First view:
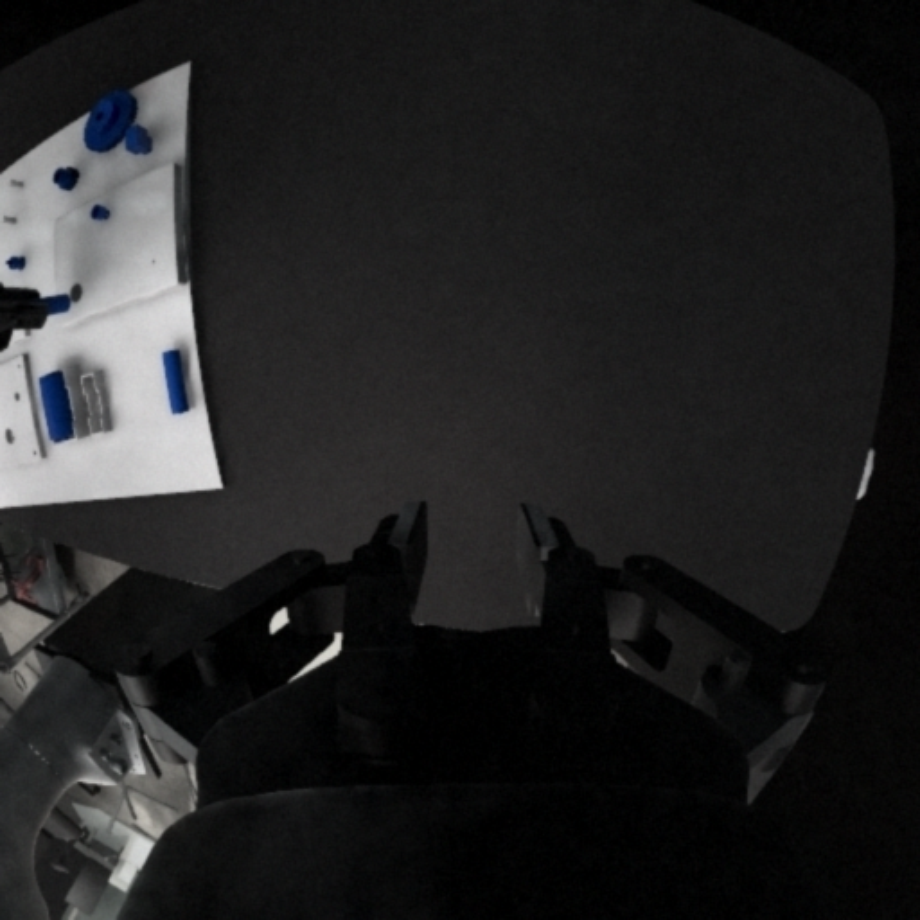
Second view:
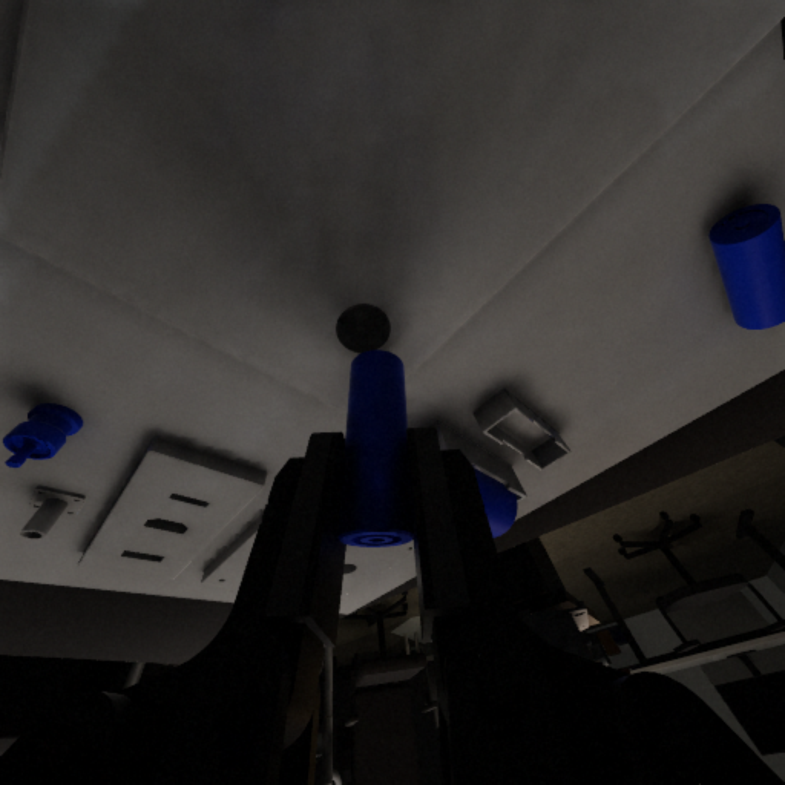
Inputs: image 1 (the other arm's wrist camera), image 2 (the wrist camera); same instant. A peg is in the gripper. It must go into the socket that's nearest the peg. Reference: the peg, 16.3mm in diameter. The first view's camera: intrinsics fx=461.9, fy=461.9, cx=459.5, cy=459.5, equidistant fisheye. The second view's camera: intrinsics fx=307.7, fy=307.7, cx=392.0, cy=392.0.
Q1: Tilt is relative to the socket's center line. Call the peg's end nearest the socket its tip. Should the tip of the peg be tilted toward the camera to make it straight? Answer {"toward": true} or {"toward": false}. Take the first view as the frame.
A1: {"toward": false}
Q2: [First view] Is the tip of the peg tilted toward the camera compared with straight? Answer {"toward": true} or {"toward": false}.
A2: {"toward": true}
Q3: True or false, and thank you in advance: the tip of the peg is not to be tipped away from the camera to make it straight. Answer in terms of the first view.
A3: False
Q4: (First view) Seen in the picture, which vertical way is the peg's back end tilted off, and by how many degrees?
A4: Down, 8°
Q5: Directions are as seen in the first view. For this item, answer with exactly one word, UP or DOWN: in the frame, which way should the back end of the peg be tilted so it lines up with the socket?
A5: UP
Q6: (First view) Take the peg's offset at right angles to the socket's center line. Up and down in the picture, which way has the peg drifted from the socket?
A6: Down
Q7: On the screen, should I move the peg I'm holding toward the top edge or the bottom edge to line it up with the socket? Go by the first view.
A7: top
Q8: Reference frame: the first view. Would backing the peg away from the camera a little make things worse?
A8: Yes
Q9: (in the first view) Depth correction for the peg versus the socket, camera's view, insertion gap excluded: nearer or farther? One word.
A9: nearer
